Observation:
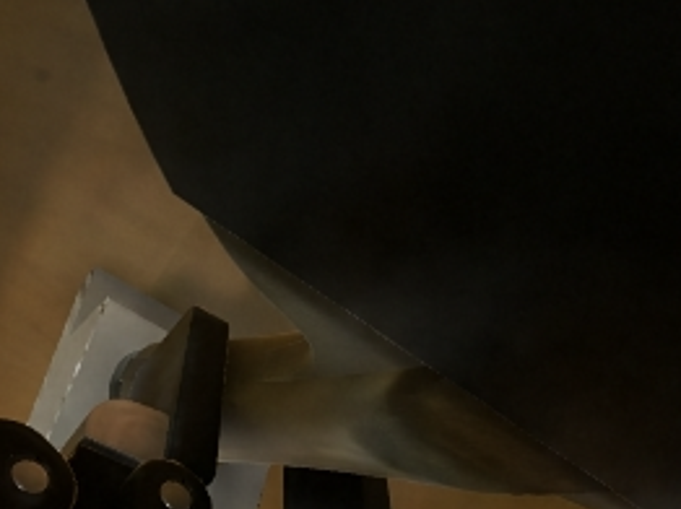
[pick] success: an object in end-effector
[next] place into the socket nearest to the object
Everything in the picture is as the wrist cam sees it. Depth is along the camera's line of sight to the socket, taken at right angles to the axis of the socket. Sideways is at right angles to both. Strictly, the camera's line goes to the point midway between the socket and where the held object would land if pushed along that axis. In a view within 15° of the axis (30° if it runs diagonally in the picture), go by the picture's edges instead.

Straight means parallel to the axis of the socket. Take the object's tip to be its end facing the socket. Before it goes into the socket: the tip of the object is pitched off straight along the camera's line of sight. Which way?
Away from the lens
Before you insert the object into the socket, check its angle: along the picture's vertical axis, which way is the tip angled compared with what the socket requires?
Up
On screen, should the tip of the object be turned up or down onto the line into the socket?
down
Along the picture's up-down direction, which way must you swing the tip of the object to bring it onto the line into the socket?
Downward
